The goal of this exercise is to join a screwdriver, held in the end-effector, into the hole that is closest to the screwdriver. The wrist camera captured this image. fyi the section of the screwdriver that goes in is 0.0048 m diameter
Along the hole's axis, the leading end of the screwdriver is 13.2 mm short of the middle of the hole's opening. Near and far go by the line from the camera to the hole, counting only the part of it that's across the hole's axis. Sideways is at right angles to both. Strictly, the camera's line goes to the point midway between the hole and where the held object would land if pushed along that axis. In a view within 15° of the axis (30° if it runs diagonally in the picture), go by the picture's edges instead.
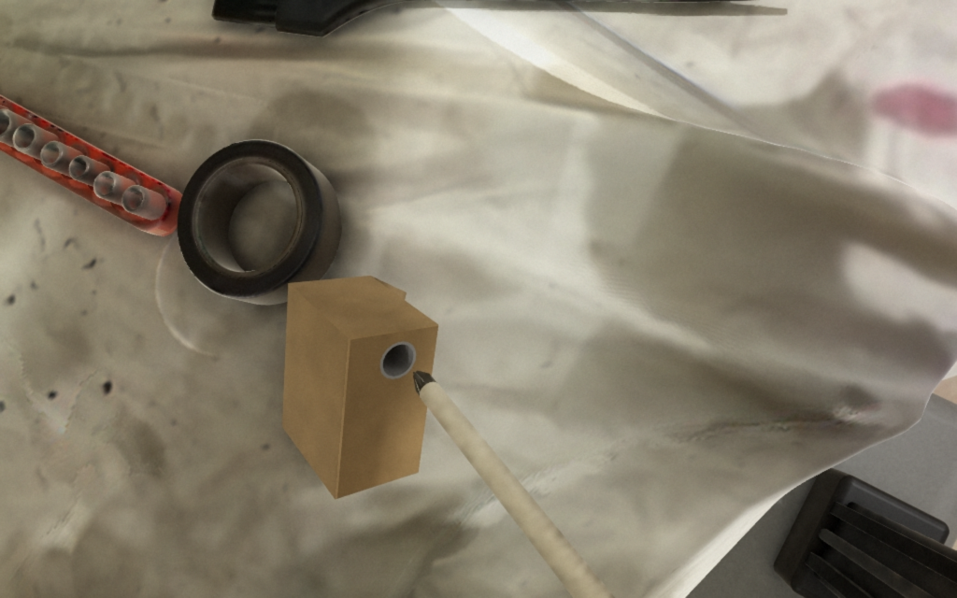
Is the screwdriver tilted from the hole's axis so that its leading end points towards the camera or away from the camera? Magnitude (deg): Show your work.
If it were straight, the screwdriver would be seen about 44° from end-on
It's seen about 44° from end-on
Its tail end leans 44 - 44 = 0°
So: 0°
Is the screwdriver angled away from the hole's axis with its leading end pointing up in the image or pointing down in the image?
Up
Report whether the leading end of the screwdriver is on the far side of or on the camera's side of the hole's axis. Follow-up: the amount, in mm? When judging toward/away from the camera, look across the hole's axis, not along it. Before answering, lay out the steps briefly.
Leading end at (415, 373), hole at (398, 360)
Gap along the axis ≈ 13.2 mm
Pushed straight in, it lands at (385, 347)
Its miss has a component of 18.0 px towards the camera
Scale that way ≈ 3.2 px/mm
Offset = 18.0 / 3.2 = 5.6 mm
So: 5.6 mm to the camera's side
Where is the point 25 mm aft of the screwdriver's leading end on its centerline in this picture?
(472, 445)
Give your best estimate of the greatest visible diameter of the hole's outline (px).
35
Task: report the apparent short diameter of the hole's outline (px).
26
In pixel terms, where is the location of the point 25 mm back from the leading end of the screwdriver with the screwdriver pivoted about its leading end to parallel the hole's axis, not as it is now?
(484, 433)
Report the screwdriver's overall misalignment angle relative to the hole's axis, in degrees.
7
